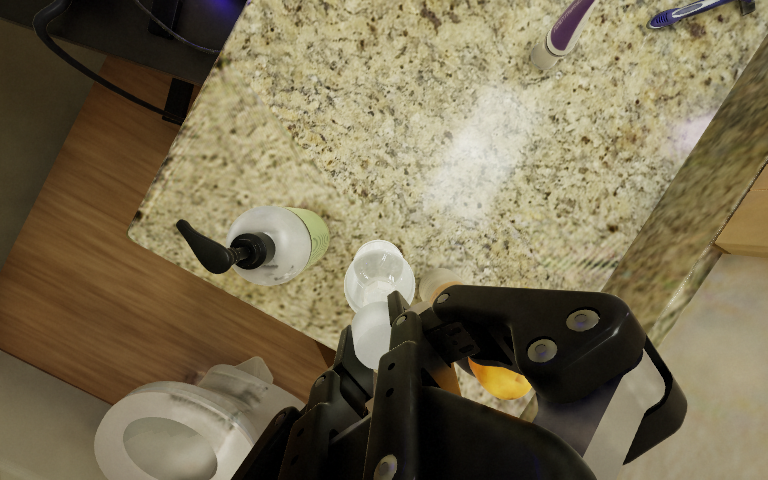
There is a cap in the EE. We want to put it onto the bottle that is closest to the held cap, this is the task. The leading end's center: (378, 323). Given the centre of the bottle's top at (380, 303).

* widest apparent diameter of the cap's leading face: 53 px
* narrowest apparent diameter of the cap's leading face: 43 px
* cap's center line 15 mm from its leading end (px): (383, 343)
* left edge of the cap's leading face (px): (351, 327)
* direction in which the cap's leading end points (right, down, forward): [-0.18, -0.35, 0.92]
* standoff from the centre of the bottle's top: 34 mm
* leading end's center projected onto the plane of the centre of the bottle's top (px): (377, 304)
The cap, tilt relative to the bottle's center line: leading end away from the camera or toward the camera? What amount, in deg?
toward, 16°
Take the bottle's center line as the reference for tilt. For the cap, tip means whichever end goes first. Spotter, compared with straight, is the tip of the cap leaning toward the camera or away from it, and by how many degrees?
Toward the camera, 16°
